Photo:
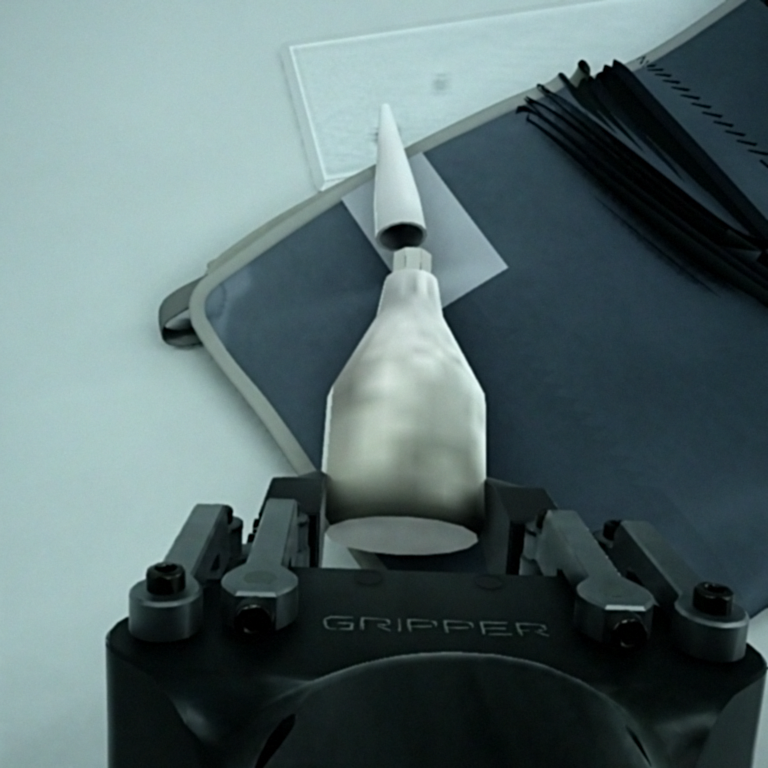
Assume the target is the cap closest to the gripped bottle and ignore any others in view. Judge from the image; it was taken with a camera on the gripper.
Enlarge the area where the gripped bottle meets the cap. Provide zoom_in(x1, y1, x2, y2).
zoom_in(280, 190, 500, 410)
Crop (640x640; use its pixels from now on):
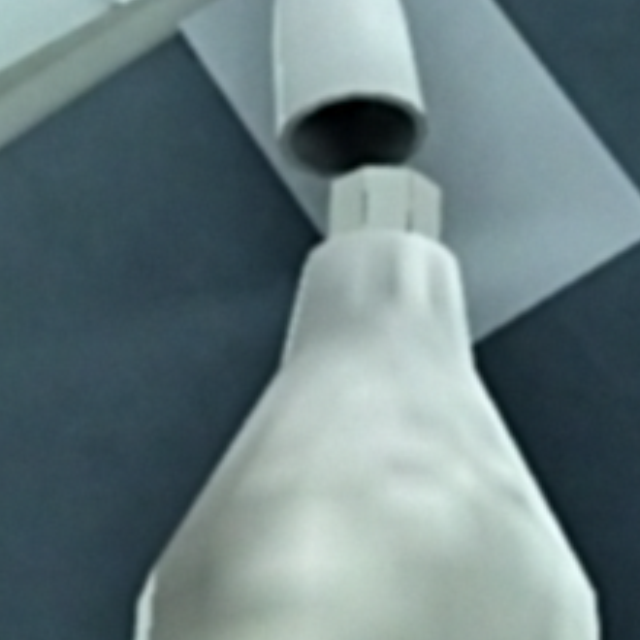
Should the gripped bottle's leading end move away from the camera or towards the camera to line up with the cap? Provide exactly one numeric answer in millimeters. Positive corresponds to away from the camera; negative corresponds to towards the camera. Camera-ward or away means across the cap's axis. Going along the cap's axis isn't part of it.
-0.7
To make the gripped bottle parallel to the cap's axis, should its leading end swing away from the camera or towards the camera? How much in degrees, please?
towards, 1°
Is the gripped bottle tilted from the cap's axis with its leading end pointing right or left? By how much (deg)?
right, 8°
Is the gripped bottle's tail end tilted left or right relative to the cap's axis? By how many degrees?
left, 8°
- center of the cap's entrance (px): (353, 136)
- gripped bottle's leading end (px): (384, 197)
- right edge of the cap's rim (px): (417, 127)
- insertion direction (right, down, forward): [-0.10, -0.91, 0.41]
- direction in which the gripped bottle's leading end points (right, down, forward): [0.05, -0.91, 0.41]
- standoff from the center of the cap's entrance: 7.4 mm
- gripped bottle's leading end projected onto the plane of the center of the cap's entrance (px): (376, 137)
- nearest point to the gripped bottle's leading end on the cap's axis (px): (360, 196)
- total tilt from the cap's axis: 8°
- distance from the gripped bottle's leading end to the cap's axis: 2.6 mm
